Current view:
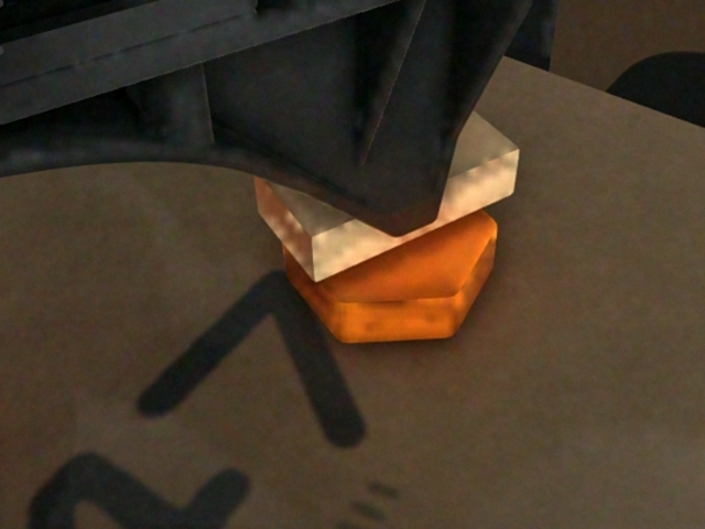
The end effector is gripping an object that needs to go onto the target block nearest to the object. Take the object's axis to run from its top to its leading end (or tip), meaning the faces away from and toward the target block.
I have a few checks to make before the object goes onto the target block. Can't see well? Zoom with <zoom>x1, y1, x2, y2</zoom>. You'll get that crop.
<zoom>210, 10, 560, 360</zoom>
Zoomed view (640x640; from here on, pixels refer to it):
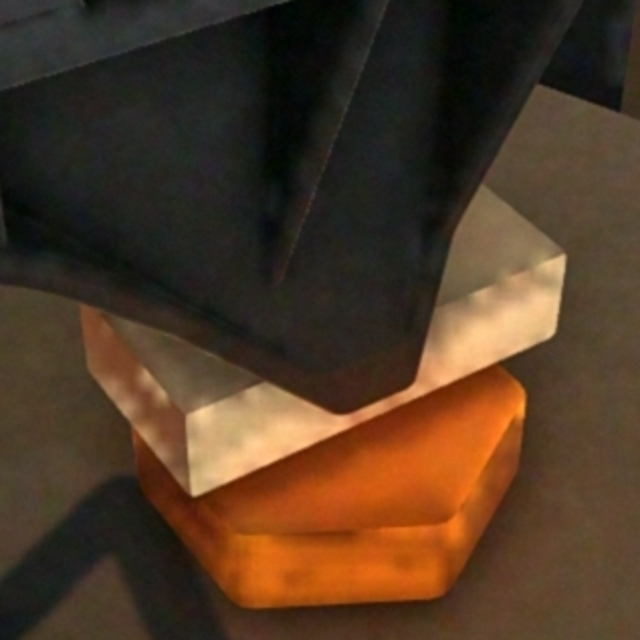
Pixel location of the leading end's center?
[323, 354]
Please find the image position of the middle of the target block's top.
[329, 400]
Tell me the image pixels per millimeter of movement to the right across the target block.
7.4
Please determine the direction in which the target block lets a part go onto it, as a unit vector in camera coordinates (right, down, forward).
[0.04, 0.70, 0.71]
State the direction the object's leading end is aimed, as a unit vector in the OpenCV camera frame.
[0.02, 0.70, 0.71]
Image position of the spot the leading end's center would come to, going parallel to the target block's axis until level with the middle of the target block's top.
[323, 371]
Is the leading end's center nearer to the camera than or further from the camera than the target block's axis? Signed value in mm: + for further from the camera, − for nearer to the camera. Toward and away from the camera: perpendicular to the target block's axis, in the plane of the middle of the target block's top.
6
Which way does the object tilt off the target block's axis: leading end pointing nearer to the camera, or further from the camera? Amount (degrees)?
0°
